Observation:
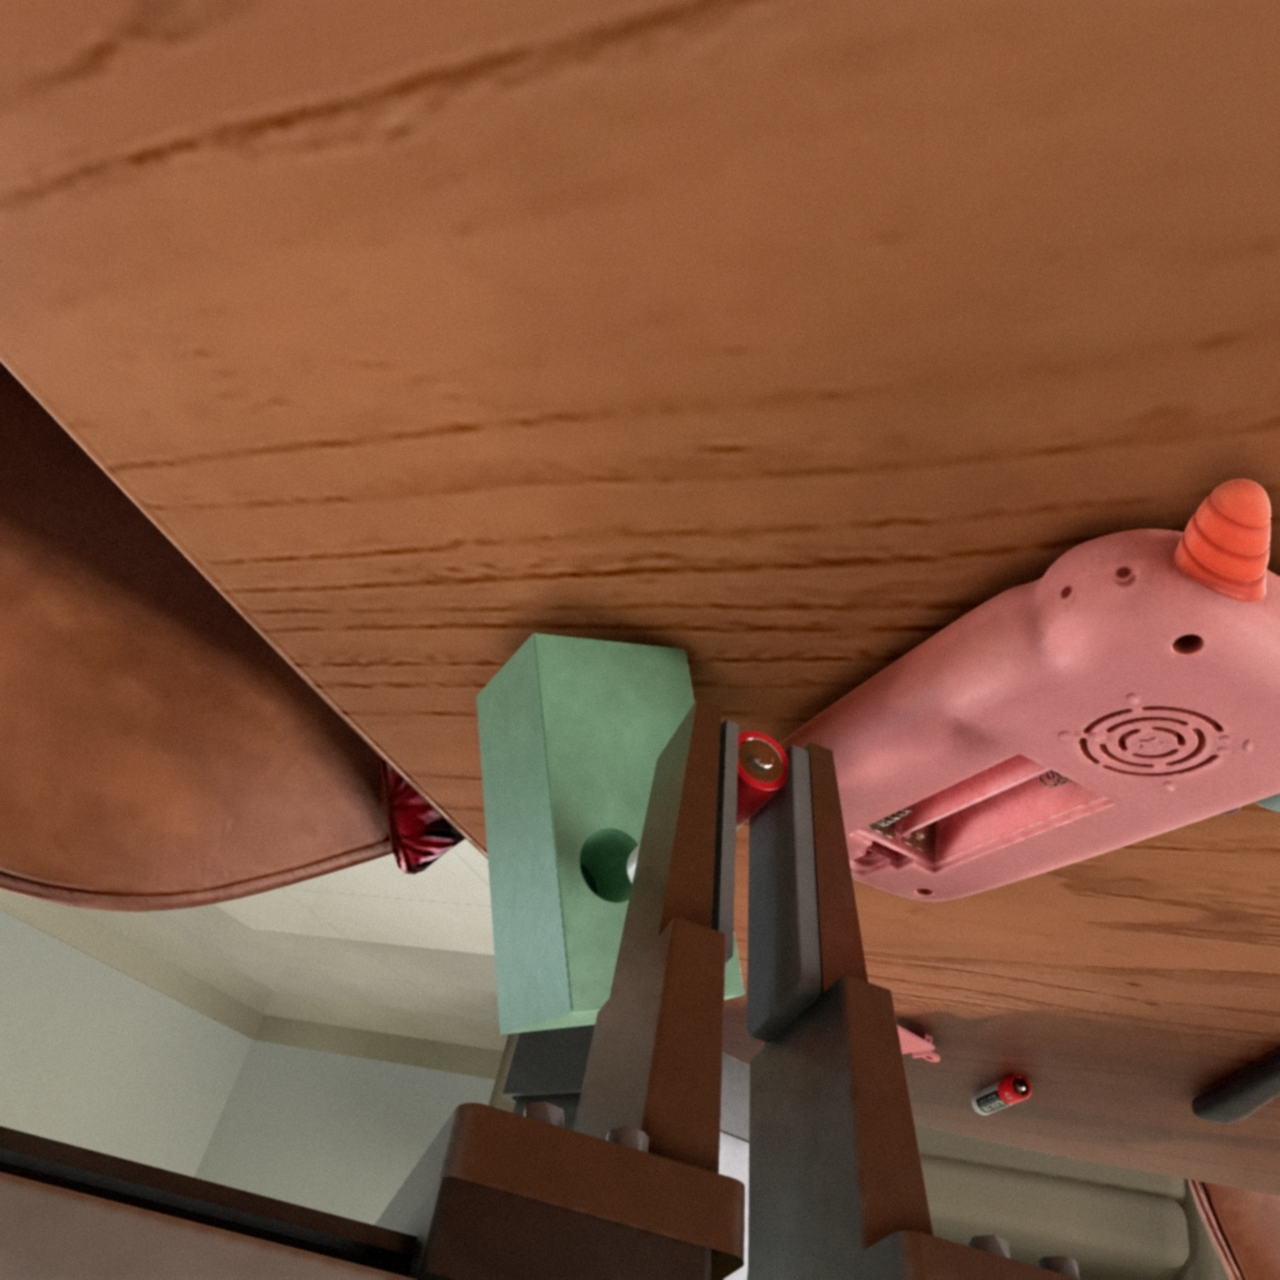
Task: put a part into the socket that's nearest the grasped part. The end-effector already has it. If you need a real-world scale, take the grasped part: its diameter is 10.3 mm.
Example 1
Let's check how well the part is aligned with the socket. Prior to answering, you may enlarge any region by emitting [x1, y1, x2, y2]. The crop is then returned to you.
[490, 810, 690, 1010]
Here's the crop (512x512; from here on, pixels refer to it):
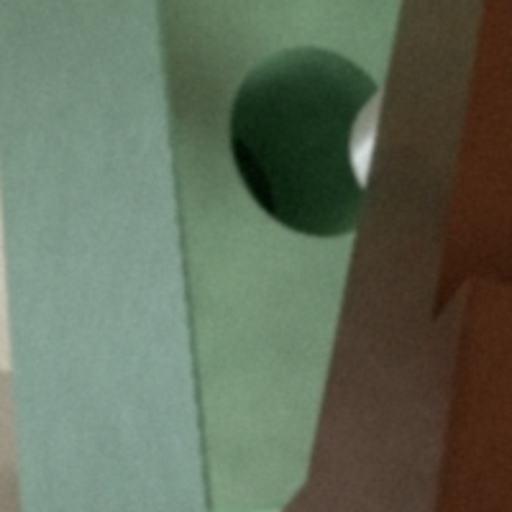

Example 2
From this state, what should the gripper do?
Swing the part's tail end 10° down in the image, pivoting on its leading end. Shift the part 0.0045 m up in the image and 0.0022 m farther from the camera. Then slide it straight in.
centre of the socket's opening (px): x=316, y=140
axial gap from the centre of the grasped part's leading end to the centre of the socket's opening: 0.0145 m
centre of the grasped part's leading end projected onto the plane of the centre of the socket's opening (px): x=321, y=206
